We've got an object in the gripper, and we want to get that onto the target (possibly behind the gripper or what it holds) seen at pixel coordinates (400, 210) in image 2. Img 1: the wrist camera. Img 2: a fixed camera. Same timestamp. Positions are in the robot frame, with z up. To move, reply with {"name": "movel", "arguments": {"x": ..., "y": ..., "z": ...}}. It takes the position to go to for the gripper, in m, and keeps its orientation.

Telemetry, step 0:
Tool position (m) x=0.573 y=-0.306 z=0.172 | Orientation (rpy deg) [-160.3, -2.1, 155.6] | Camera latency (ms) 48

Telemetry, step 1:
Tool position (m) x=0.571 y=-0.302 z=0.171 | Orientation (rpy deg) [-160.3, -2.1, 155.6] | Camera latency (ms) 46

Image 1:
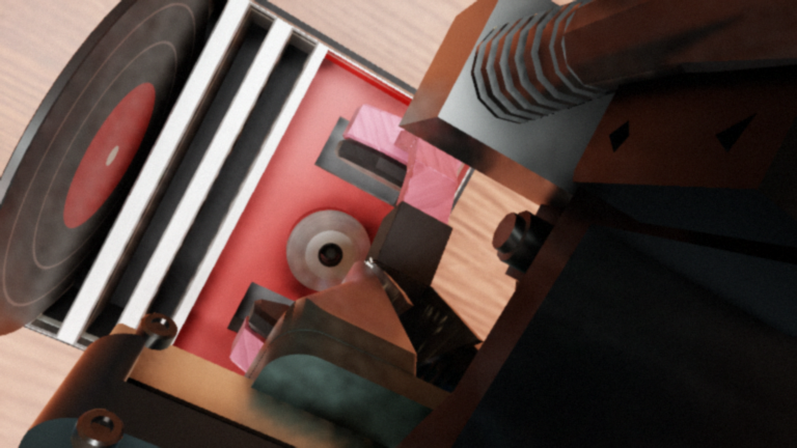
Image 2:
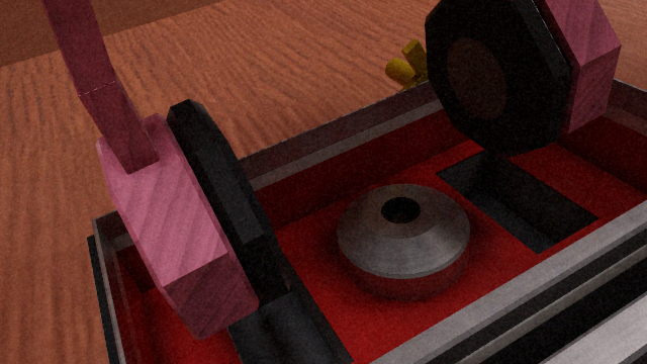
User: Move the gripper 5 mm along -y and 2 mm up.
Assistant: {"name": "movel", "arguments": {"x": 0.571, "y": -0.307, "z": 0.173}}
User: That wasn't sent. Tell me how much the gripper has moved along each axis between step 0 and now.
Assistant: x=-0.002 y=0.004 z=-0.001
